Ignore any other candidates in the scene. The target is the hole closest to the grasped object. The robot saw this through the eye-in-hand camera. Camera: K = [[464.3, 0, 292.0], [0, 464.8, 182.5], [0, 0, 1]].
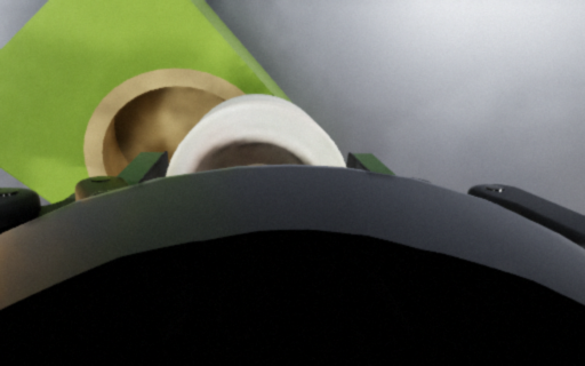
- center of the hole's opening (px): (182, 159)
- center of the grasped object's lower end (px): (257, 166)
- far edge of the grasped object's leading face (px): (258, 233)
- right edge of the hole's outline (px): (258, 156)
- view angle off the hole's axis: 27°
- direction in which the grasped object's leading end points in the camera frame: [-0.08, -0.25, 0.96]
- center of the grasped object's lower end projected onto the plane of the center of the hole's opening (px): (255, 156)

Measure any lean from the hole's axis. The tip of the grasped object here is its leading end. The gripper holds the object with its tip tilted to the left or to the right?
The tip is tilted to the right.

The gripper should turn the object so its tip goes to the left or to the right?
So the tip goes to the left.

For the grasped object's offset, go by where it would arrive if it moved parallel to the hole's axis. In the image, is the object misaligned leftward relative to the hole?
No

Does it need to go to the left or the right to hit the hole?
left

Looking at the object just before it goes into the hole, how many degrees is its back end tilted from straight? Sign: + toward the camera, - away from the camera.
+16°
